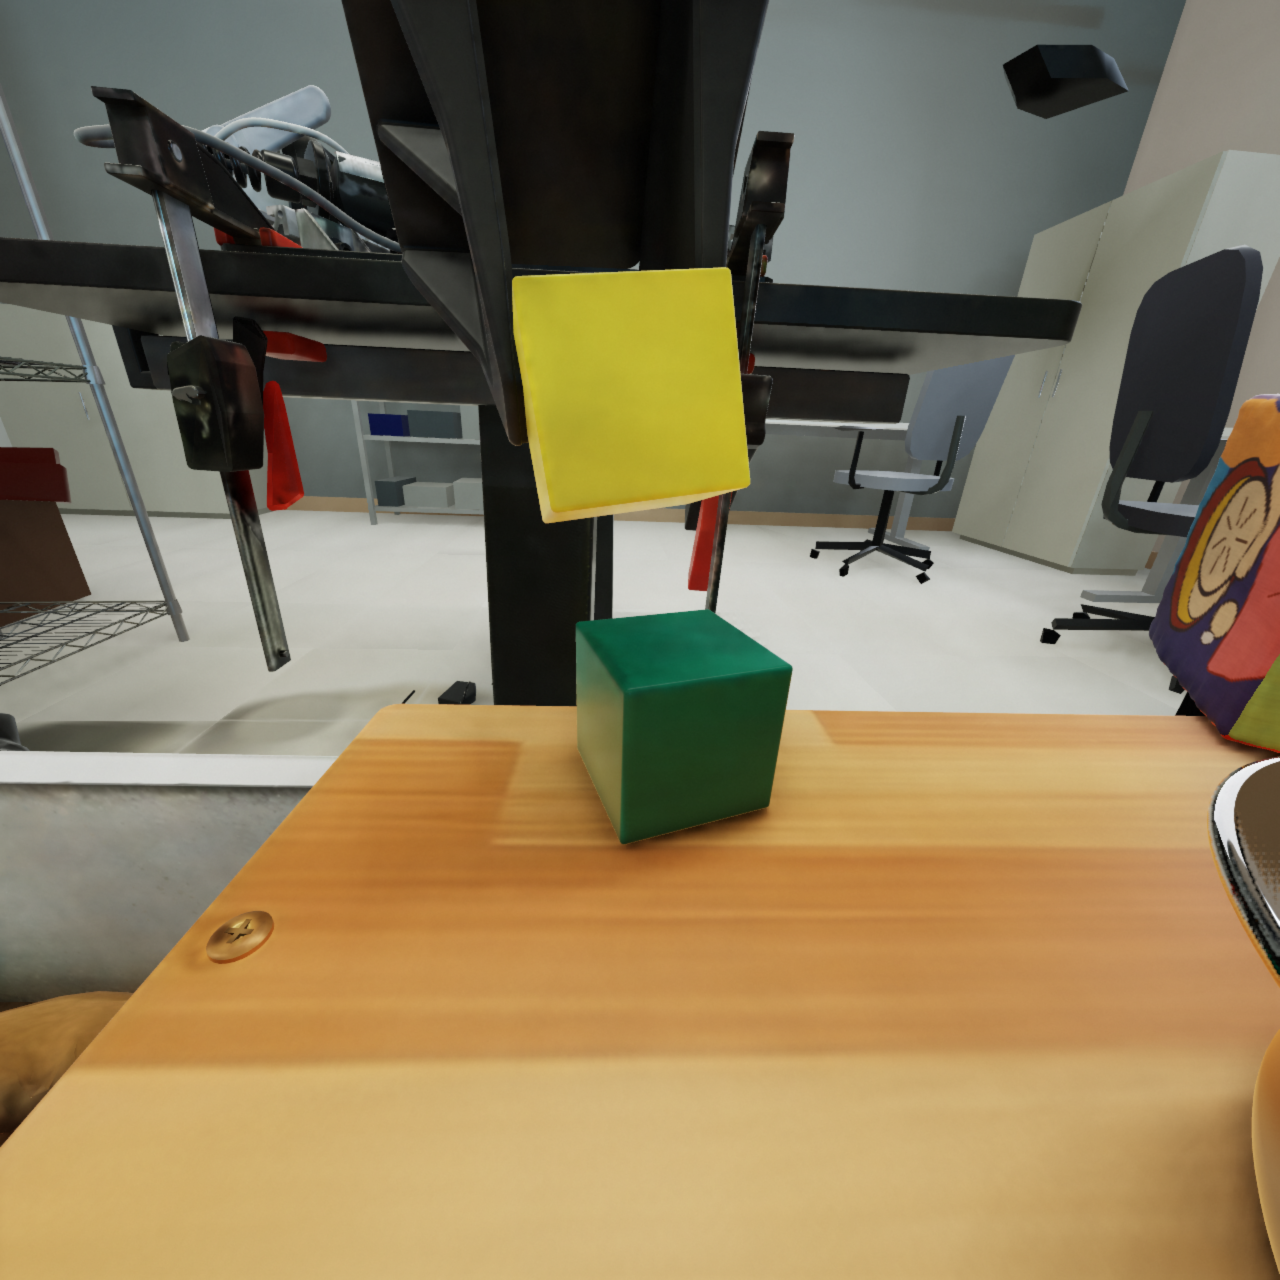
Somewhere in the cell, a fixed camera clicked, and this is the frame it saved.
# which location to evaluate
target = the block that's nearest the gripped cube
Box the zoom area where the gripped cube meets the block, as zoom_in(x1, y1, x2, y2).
zoom_in(360, 60, 1020, 720)
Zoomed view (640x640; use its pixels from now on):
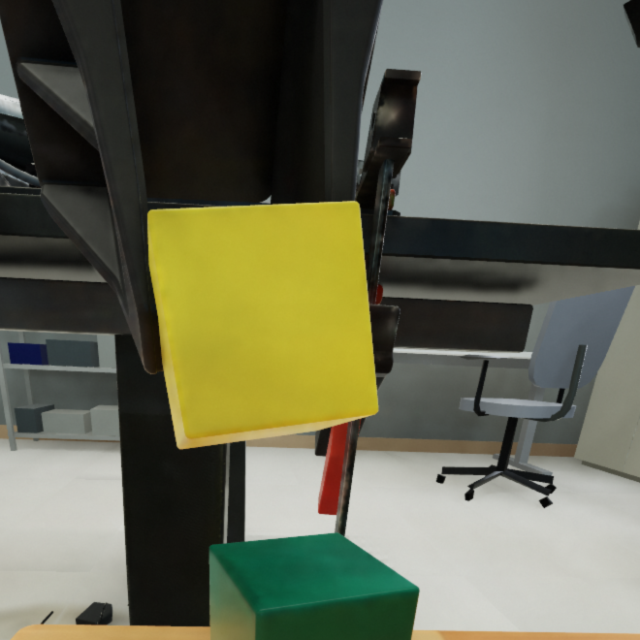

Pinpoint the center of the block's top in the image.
x=306, y=563

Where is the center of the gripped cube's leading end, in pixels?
x=265, y=434

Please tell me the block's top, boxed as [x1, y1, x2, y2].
[208, 531, 423, 611]

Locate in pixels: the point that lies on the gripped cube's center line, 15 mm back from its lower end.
x=252, y=342

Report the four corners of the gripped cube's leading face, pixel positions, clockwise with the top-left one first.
x=186, y=439, x=380, y=413, x=319, y=430, x=177, y=450

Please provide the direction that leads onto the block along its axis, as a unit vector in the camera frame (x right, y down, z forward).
[-0.04, 0.92, 0.38]

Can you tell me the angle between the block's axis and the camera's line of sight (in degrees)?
68

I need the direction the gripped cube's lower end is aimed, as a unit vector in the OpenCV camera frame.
[0.14, 0.97, 0.20]

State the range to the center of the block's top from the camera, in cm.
8.9 cm

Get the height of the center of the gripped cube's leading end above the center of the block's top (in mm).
21.7

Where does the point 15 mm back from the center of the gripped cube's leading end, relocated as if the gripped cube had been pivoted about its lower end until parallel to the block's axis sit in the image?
x=269, y=339

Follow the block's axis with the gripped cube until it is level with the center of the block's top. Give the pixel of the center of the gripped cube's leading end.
x=261, y=550

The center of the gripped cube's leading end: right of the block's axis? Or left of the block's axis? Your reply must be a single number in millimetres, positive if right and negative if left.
-8.5

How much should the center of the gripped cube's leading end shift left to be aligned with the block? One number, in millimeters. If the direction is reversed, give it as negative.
-8.5

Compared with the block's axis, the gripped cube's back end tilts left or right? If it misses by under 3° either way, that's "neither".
left

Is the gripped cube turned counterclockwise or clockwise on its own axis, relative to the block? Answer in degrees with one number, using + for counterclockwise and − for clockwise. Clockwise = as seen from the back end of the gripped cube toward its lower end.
-7

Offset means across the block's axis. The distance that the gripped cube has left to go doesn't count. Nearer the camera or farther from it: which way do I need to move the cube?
Nearer the camera.

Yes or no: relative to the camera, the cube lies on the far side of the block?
Yes

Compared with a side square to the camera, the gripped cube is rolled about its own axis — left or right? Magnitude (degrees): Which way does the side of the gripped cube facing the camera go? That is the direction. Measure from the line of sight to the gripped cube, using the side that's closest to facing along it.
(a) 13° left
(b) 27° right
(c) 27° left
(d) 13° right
d

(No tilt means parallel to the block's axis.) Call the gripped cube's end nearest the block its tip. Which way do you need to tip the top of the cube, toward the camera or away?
toward

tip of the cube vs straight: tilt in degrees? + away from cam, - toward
-10°

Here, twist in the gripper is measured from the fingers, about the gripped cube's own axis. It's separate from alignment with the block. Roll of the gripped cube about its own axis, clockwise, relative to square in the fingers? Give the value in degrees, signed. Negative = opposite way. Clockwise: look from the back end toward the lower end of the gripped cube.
-1
